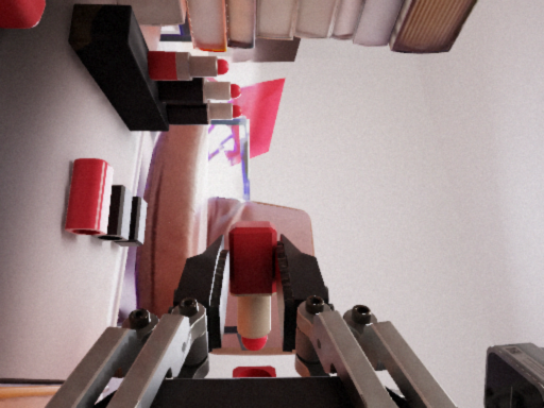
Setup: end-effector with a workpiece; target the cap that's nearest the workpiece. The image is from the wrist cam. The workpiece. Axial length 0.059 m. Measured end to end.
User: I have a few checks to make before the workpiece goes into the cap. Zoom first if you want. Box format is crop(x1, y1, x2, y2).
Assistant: crop(170, 230, 340, 400)
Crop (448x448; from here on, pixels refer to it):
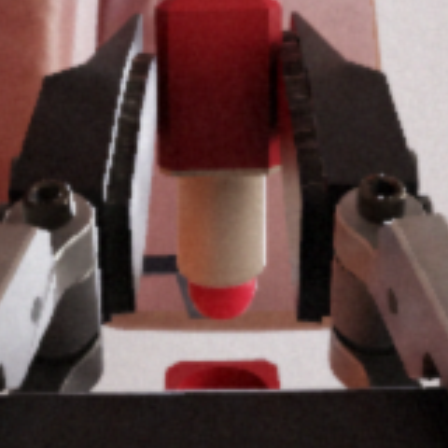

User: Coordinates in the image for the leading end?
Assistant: [222, 314]

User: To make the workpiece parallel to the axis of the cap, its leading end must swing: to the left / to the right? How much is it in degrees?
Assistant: 0°

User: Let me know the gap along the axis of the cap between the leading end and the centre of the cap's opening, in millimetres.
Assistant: 13 mm

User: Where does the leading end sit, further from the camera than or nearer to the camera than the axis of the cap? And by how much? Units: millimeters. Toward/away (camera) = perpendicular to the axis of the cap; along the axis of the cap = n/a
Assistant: further, 4 mm

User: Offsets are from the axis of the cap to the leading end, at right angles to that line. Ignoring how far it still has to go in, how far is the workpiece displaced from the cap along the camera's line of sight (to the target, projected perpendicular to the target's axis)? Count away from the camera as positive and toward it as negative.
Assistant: +4 mm

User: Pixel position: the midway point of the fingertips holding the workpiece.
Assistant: [216, 24]

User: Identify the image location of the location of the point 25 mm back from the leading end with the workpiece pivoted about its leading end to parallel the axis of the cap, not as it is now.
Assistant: [221, 181]

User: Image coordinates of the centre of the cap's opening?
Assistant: [222, 394]

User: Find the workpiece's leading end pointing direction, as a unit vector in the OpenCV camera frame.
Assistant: [0.00, 0.99, 0.13]

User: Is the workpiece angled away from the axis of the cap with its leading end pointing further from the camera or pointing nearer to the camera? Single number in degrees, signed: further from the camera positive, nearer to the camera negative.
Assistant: -2

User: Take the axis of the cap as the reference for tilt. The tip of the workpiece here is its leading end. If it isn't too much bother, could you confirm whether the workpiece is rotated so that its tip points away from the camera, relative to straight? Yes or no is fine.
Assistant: No

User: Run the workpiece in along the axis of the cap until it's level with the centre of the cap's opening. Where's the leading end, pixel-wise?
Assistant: [222, 379]

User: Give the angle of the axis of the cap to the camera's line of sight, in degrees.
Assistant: 56°
